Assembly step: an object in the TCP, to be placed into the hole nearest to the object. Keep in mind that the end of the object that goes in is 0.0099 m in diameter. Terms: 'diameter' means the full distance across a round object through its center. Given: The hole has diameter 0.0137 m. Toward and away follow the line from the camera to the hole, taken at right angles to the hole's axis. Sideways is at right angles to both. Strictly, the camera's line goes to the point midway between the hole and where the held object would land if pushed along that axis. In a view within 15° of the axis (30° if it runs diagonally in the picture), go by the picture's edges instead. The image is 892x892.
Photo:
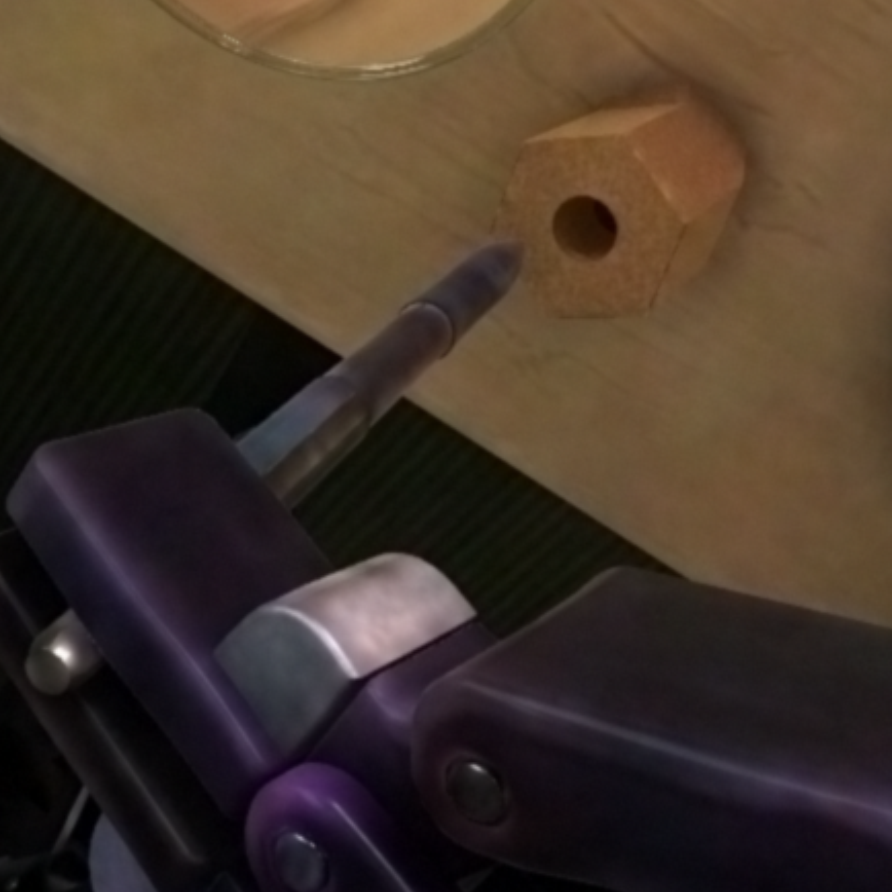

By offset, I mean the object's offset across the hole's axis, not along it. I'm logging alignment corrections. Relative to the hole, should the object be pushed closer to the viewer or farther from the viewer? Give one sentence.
It should be pushed closer to the viewer.
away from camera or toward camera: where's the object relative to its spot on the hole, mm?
away from camera, 5.3 mm
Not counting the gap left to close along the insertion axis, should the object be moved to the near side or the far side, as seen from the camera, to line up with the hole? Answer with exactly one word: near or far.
near
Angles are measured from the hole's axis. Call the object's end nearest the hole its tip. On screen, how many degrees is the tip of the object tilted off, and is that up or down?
5°, up
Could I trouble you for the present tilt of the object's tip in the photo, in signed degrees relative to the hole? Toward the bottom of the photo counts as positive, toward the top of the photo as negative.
-5°
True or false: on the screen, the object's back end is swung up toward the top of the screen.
False
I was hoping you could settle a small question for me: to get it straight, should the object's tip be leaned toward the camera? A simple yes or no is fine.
Yes
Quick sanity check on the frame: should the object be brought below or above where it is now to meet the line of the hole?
Below
